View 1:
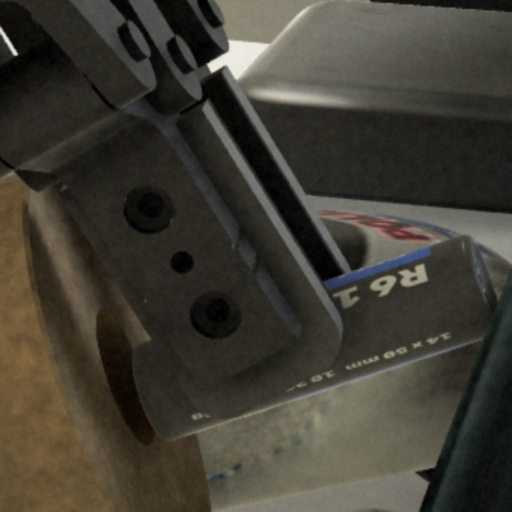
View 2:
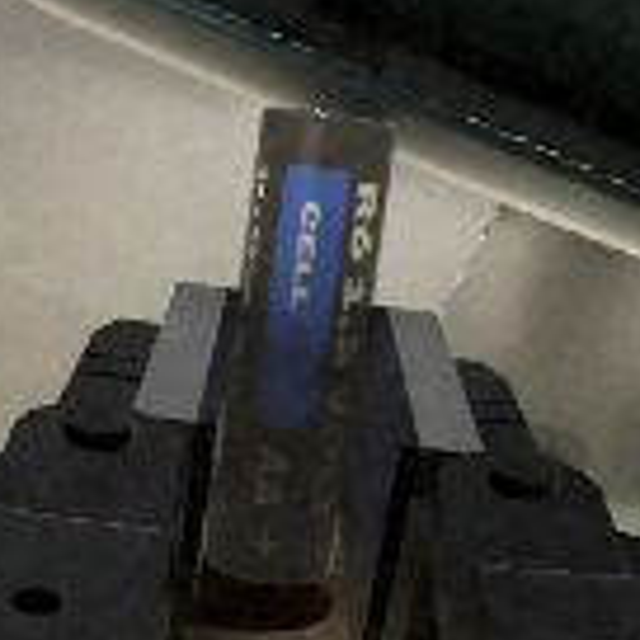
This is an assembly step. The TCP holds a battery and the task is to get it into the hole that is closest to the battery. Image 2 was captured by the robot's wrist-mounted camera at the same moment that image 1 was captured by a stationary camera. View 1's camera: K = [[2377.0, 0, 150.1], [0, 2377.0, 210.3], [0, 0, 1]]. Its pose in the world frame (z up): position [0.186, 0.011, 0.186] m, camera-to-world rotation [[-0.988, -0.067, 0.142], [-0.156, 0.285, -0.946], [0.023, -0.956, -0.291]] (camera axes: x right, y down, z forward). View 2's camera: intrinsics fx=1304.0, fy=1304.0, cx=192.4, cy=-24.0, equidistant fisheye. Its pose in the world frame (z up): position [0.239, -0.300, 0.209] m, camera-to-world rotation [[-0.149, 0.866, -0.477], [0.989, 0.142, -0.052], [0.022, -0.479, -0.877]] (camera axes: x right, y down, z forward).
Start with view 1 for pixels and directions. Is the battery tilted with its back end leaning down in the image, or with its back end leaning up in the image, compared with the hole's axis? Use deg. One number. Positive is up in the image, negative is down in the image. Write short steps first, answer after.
Leading end at [144, 395]
30 mm back along its center line: [349, 327]
If it were straight, that would be at [348, 323]
The difference has a component of 4.5 px down in the image
At about 7.46 px/mm, that's 4.5 / 7.46 = 0.6 mm
Its back end leans asin(0.6 / 30) = 1° that way, so its leading end points up in the image
So: -1

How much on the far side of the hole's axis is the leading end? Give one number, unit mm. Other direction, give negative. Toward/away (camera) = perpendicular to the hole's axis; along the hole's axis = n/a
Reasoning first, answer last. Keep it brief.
View 1: leading end at [144, 395], hole at [125, 377]
View 2: leading end at [264, 570], hole at [239, 594]
Let g be the gap along the axis, d the offset away from view 1's camera, and s the offset downward in view 1
s ≈ 3.2 mm
In view 1 it looks 1.6 mm out along the axis: 0.97 g + 0.25 d = 1.6
In view 2 it looks 2.3 mm across the axis (right is positive): -0.97 d + 0.24 s = 2.3
Solving: g = 2.1 mm, d = -1.6 mm
So: -1.6

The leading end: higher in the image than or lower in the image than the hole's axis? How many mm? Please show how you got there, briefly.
Leading end at [144, 395], hole at [125, 377]
Gap along the axis ≈ 2.1 mm
Pushed straight in, it lands at [130, 400]
Its miss has a component of 23.4 px down in the image
Scale that way ≈ 7.28 px/mm
Offset = 23.4 / 7.28 = 3.2 mm
So: Lower, 3.2 mm

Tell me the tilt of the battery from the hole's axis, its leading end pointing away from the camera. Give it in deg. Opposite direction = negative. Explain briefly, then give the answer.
If it were straight, the battery would be seen about 76° from end-on
It's seen about 75° from end-on
Its back end leans 76 - 75 = 1° closer to the camera, so its leading end points farther from the camera
So: 1
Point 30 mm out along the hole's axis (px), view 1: [327, 305]
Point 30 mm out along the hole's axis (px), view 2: [273, 321]
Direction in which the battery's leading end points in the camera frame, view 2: [-0.13, 0.99, -0.09]
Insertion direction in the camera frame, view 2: [-0.11, 0.99, -0.08]
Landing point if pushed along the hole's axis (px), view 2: [262, 587]
